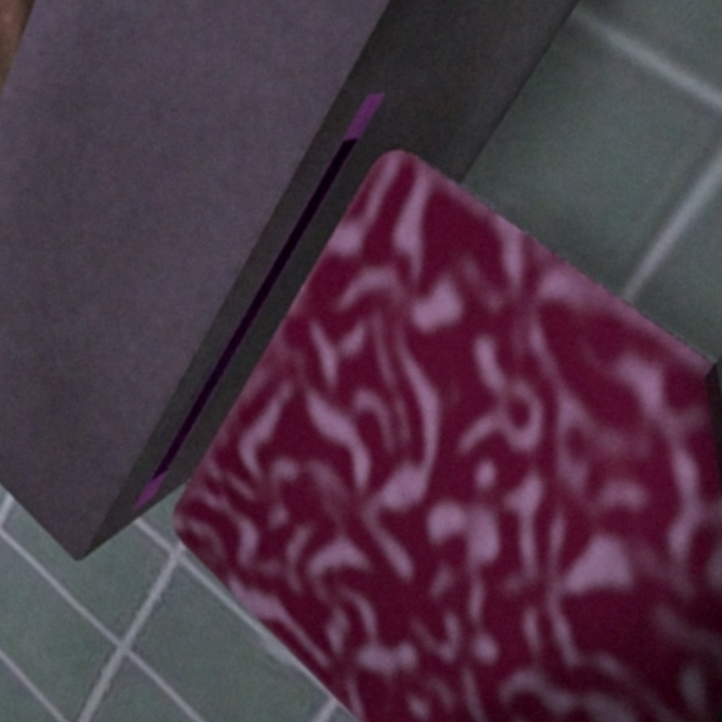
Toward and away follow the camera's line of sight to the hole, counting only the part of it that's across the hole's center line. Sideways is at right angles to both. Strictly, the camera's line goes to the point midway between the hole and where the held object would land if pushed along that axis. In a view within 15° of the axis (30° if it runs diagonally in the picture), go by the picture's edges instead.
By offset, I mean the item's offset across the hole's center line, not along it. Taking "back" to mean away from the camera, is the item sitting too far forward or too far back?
too far forward

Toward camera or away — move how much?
8.7 mm away from the camera.

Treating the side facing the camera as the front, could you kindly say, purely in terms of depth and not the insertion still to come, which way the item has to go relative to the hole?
Toward the back

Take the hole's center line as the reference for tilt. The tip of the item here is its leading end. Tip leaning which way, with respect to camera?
Away from the camera.

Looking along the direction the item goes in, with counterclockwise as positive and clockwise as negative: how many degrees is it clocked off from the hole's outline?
-8°
